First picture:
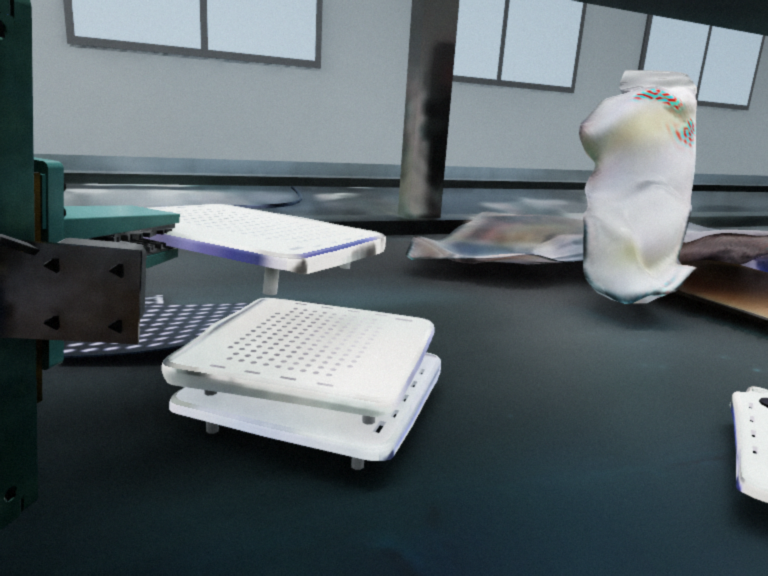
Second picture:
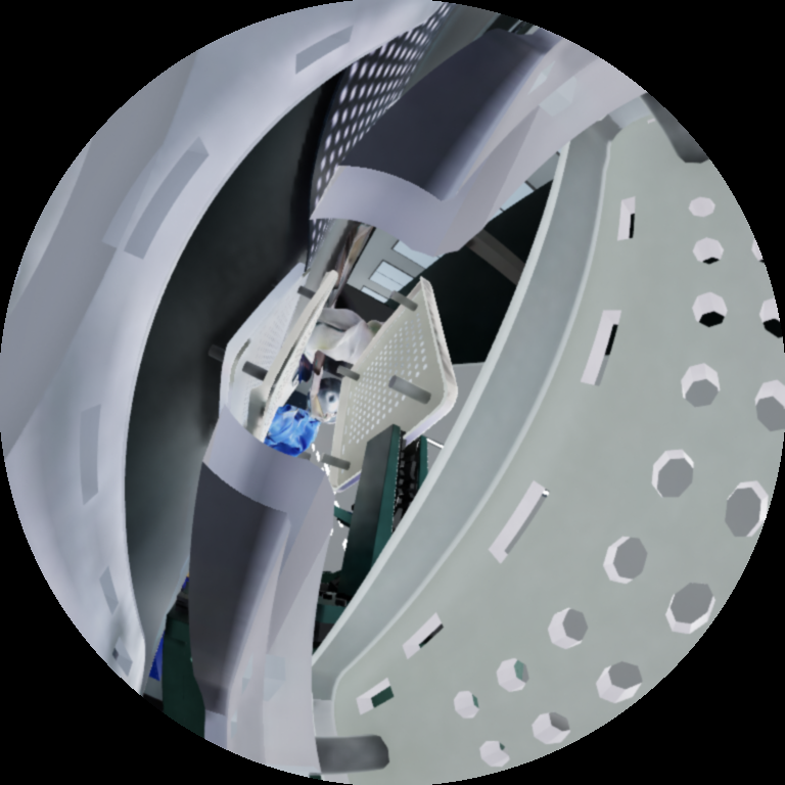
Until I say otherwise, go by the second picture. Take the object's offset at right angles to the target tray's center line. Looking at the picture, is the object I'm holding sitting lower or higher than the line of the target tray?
higher
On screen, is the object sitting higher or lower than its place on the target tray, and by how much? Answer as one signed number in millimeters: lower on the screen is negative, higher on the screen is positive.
+17 mm
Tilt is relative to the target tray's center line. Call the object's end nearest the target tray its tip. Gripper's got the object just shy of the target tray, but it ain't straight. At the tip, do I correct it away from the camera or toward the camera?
Away
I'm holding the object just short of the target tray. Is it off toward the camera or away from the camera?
It's off toward the camera.
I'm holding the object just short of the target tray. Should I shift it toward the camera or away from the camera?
I should shift it away from the camera.
